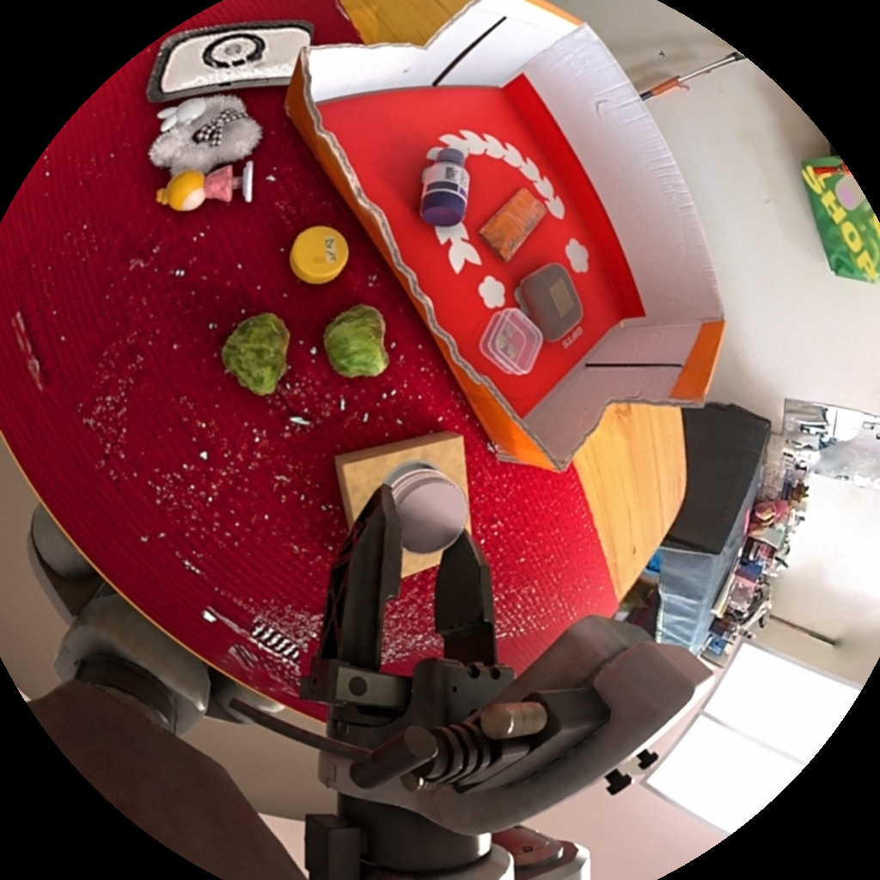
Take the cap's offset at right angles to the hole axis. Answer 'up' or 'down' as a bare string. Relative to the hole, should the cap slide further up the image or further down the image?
down
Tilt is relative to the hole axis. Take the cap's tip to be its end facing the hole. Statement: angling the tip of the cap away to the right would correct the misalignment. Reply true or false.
false
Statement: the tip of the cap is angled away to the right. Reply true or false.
true
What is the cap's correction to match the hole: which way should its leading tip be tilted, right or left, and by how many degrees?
Left, 4 degrees
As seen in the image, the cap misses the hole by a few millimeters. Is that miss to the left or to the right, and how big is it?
To the left, 14 mm
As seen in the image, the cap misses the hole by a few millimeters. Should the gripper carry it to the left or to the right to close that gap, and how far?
To the right, 14 mm
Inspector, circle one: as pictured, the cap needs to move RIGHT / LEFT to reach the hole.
Right
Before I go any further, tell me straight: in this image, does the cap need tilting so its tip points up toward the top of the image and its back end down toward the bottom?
No
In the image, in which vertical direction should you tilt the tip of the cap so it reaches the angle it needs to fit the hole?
Down
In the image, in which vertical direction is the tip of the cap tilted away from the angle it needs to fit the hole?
Up
